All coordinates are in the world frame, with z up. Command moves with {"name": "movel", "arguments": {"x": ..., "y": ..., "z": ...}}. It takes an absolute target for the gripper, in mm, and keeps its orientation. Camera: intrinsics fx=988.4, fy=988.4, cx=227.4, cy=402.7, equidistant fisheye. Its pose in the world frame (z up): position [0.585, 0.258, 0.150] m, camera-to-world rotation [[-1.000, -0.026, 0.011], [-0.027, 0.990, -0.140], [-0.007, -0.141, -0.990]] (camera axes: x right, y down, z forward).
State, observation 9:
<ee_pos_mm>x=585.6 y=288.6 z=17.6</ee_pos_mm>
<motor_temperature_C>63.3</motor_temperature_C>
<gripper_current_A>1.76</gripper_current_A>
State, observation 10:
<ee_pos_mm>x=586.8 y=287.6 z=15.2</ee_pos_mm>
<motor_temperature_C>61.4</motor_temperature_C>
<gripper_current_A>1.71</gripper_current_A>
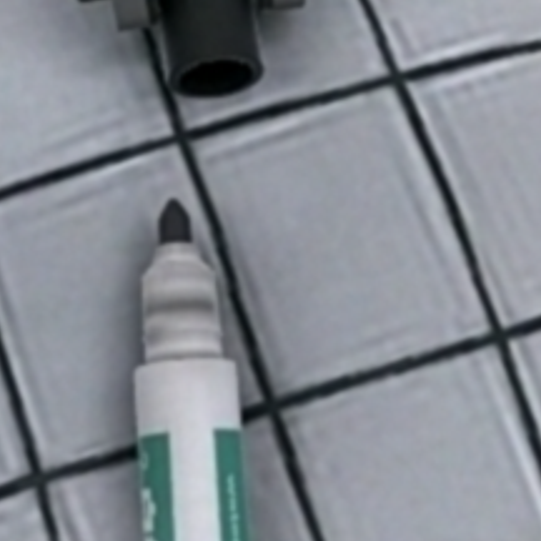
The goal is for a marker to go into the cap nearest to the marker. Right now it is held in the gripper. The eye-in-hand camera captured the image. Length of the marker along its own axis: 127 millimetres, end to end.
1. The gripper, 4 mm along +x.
{"name": "movel", "arguments": {"x": 590.8, "y": 287.6, "z": 15.2}}
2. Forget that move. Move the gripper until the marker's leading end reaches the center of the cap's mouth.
{"name": "movel", "arguments": {"x": 580.9, "y": 266.4, "z": 14.4}}
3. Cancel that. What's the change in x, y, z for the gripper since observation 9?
x=1.2 y=-1.0 z=-2.4
